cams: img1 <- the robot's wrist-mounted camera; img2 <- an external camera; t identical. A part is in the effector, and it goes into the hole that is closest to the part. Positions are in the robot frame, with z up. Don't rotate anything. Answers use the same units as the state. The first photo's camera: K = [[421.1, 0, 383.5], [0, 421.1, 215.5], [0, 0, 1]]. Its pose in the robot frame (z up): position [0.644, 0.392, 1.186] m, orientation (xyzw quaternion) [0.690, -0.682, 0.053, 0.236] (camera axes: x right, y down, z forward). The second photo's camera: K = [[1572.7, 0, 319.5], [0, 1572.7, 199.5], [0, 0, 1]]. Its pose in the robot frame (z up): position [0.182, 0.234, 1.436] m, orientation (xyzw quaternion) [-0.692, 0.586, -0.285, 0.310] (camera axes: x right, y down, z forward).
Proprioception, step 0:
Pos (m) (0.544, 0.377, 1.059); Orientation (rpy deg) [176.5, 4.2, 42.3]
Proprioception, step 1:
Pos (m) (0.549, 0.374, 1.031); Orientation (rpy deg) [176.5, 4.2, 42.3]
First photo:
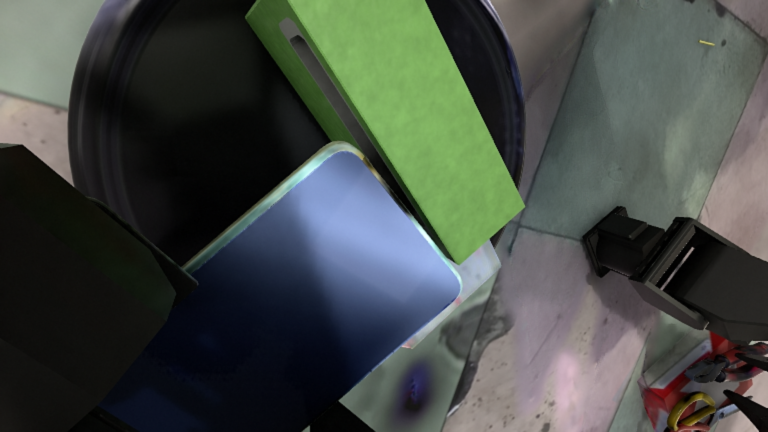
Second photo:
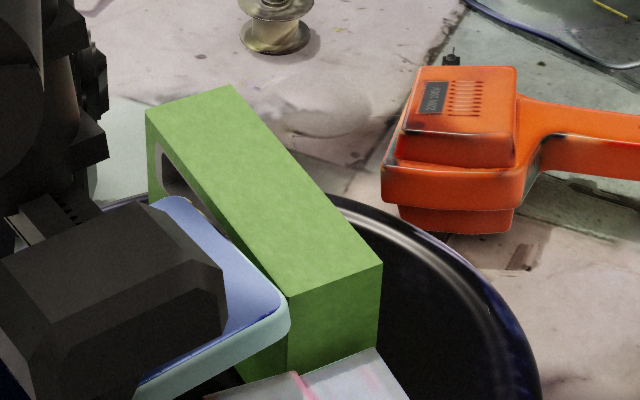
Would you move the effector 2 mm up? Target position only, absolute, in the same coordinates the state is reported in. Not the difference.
(0.549, 0.374, 1.033)
